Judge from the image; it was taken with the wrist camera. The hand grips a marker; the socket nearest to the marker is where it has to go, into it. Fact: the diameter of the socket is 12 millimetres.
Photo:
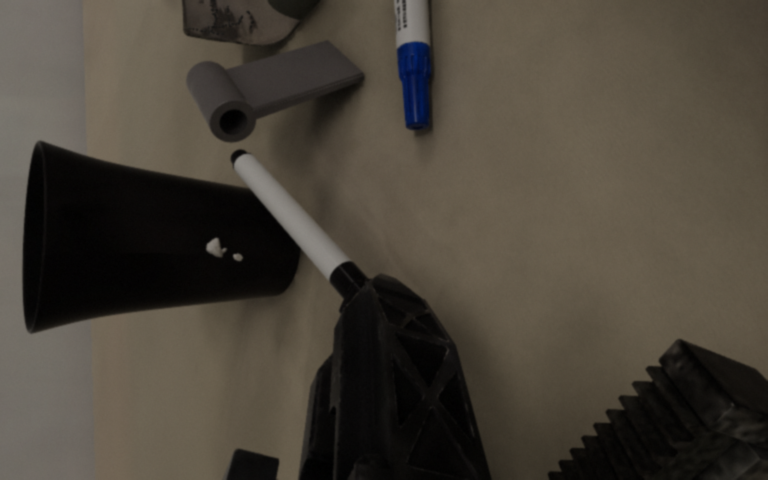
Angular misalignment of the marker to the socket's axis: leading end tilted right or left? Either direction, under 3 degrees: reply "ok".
Left

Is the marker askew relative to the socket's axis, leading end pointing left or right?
Left

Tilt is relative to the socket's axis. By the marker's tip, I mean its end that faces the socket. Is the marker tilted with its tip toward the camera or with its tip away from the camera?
It's tilted 2.5° with its tip toward the camera.

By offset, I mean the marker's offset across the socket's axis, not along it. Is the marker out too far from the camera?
No
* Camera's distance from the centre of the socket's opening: 22.3 cm
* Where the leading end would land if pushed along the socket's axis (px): (217, 120)
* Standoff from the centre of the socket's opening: 29.6 mm
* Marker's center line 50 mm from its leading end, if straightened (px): (287, 239)
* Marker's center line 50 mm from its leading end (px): (306, 232)
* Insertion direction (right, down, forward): [-0.49, -0.63, 0.60]
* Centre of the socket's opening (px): (233, 122)
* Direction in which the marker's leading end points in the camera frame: [-0.60, -0.59, 0.54]
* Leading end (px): (238, 157)
